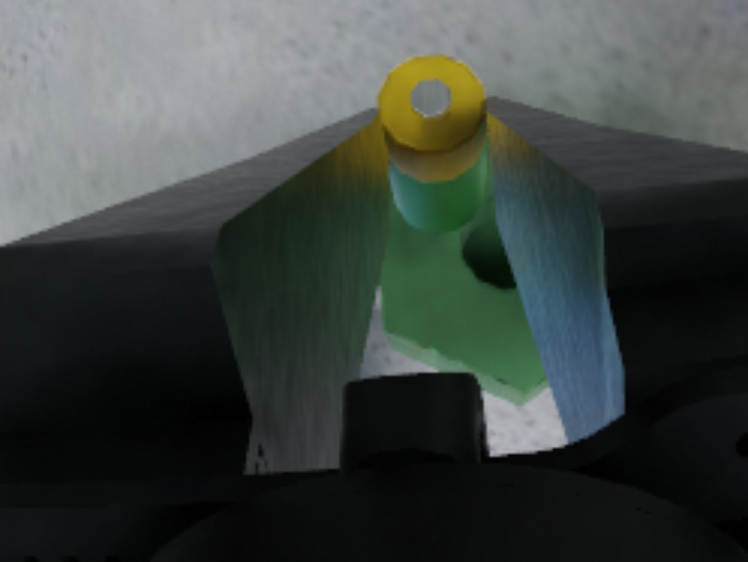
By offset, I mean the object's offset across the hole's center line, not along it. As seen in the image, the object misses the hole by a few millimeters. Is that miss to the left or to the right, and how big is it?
To the left, 13.8 mm
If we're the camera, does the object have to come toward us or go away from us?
toward us
